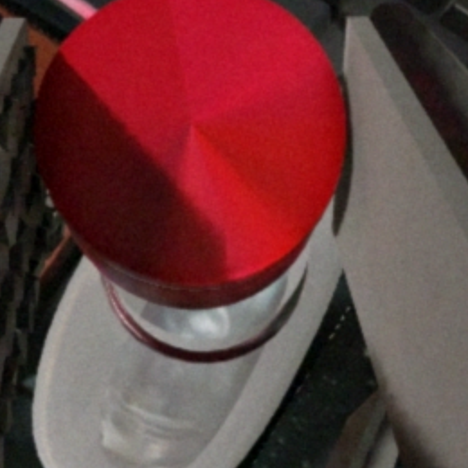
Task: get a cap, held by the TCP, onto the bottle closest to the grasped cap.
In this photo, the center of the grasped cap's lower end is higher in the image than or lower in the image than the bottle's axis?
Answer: Higher
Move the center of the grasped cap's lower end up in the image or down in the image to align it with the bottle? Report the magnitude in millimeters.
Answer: Down, 5.2 mm
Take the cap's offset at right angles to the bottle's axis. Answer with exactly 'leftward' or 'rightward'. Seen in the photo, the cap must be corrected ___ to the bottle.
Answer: rightward
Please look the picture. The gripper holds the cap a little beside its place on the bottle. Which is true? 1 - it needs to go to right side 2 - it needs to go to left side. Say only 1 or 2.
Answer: 1
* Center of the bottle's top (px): (206, 232)
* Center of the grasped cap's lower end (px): (192, 172)
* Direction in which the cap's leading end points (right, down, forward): [-0.03, 0.27, 0.96]
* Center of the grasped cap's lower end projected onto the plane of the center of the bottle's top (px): (192, 190)
